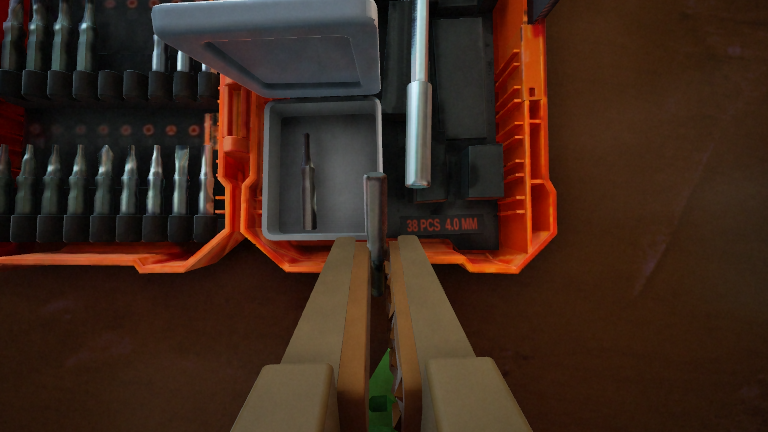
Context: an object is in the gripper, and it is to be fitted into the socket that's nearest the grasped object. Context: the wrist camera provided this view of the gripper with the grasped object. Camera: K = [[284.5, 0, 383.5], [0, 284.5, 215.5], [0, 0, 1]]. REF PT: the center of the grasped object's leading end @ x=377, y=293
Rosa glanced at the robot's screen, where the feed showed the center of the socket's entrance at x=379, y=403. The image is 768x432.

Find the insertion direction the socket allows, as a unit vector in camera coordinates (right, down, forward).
[0.04, 1.00, -0.04]
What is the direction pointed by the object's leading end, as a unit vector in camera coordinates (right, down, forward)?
[0.01, 0.92, 0.40]
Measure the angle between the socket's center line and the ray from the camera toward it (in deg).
59°
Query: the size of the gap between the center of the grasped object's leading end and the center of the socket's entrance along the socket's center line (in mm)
19.2 mm
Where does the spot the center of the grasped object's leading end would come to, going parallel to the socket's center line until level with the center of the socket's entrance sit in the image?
x=380, y=379
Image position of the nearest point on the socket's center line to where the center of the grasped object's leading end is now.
x=375, y=304
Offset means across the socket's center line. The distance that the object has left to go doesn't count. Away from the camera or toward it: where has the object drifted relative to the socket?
Away from it
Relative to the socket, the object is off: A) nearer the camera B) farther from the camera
B
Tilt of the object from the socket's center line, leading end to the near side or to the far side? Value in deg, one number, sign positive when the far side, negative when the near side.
26
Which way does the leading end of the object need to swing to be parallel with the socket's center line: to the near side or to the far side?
near side
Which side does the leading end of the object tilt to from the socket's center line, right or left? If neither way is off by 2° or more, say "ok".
ok
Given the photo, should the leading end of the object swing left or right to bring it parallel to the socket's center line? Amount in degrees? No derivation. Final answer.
right, 1°
